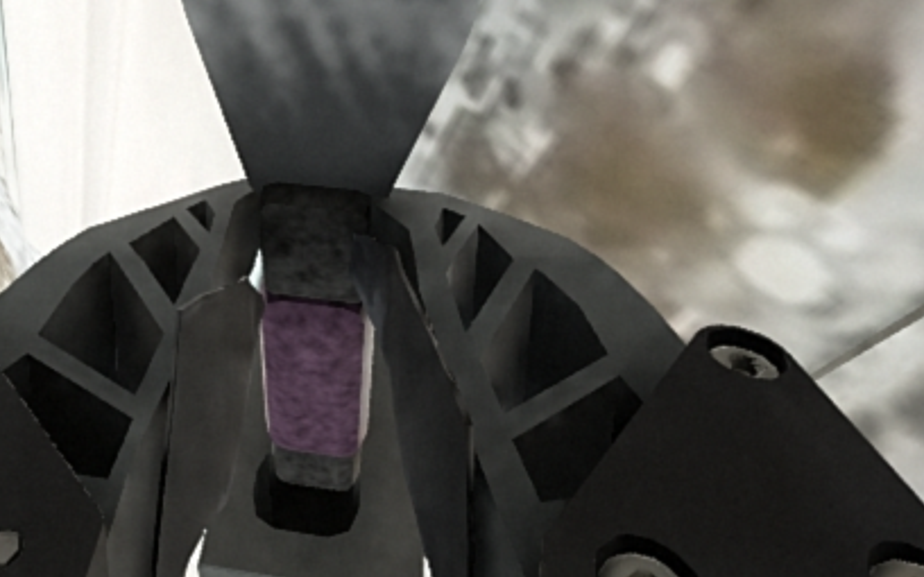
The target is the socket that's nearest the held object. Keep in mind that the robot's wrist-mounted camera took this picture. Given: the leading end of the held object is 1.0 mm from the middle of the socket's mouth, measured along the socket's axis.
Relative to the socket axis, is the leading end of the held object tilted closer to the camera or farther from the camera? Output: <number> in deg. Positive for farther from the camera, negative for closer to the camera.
-0.1
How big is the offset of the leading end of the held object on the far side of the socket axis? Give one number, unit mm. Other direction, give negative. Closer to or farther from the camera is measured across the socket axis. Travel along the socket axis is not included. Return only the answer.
4
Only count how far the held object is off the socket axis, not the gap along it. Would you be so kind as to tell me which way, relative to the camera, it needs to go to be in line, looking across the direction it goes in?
Toward the camera
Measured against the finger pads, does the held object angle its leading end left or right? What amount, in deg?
right, 0.6°
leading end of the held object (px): (317, 465)
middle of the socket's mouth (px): (306, 489)
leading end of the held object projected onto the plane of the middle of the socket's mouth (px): (317, 467)
